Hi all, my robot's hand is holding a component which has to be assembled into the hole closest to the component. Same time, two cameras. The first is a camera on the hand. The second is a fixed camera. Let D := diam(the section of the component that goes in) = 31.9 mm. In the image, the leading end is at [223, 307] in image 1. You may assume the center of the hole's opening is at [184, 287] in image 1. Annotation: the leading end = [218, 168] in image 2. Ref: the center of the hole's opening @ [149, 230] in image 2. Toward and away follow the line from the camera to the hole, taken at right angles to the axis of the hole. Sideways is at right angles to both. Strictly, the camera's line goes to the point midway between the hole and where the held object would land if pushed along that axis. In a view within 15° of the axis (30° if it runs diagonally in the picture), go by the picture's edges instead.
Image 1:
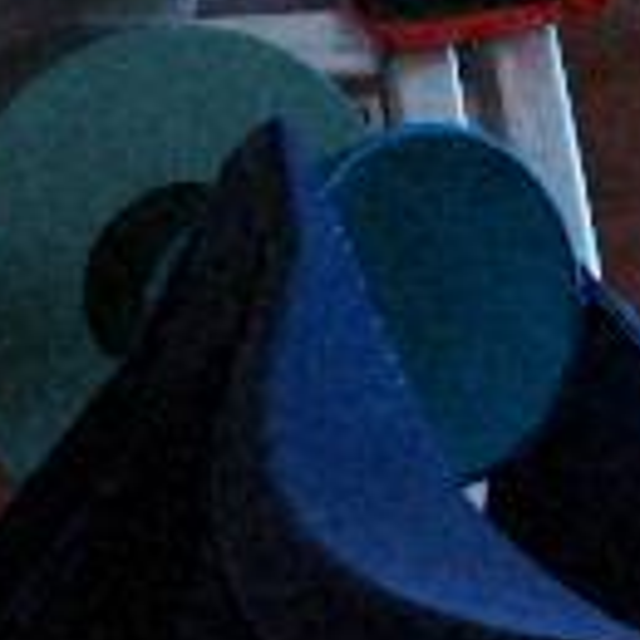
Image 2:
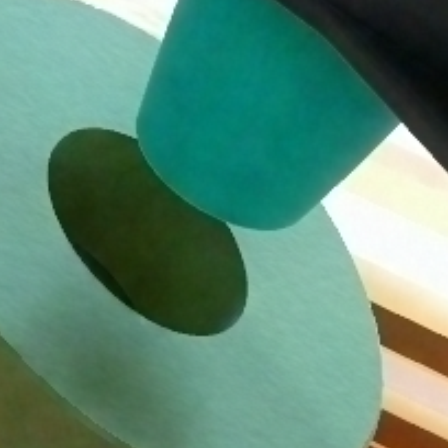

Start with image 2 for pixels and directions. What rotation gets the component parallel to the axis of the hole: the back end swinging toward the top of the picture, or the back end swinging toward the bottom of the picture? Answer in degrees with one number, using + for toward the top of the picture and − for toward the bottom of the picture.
-12
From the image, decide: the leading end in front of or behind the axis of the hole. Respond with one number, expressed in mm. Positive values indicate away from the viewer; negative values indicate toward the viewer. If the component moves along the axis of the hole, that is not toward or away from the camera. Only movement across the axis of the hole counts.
0.5
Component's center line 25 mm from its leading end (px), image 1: [310, 308]
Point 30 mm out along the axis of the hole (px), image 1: [270, 332]
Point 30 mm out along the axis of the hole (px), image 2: [297, 91]
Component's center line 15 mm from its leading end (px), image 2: [275, 80]
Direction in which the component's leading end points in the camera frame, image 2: [-0.47, 0.73, 0.49]
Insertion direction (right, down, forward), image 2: [-0.63, 0.58, 0.52]
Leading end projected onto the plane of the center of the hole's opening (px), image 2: [151, 230]
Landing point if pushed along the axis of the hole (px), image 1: [187, 288]
